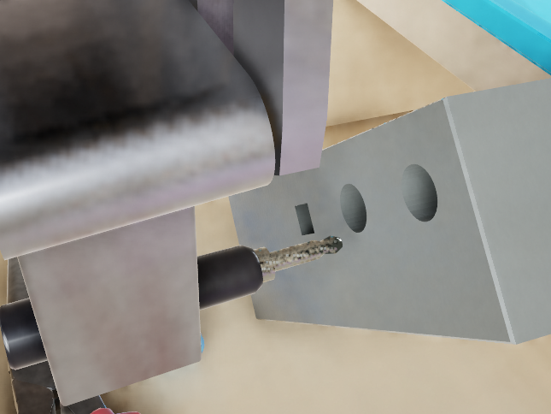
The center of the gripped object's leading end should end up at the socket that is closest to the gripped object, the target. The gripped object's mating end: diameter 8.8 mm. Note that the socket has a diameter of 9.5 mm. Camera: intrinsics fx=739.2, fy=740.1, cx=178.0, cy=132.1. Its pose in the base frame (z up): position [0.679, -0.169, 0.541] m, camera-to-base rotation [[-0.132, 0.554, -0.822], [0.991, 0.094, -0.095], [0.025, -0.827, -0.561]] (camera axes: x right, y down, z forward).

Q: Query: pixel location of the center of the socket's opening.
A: [352, 208]
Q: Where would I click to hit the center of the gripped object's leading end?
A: [340, 242]
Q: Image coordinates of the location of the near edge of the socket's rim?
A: [365, 204]
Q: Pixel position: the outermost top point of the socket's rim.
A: [346, 183]
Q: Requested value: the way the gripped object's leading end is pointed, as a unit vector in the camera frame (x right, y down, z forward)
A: [0.95, -0.22, 0.23]
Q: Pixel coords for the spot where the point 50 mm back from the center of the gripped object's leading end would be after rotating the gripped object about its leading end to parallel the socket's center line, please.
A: [72, 305]
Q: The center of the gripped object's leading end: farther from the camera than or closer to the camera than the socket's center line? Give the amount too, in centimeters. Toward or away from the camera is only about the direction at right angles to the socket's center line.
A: Closer, 0.30 cm
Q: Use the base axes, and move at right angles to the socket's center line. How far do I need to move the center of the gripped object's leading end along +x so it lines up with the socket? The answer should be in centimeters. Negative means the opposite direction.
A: -0.55
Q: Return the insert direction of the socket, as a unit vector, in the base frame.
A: [-0.45, 0.89, 0.00]
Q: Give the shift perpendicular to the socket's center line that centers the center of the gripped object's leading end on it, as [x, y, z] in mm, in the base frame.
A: [-5.5, -2.7, 1.8]
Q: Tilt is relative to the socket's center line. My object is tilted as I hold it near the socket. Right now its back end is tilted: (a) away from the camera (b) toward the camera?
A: a
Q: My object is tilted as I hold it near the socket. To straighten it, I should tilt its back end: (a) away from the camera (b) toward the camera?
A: b
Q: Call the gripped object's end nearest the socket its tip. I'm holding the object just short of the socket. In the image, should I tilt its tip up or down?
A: Down
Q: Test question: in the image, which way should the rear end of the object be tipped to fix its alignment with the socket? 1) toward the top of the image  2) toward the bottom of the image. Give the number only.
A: 1
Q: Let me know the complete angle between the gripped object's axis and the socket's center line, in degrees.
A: 4°
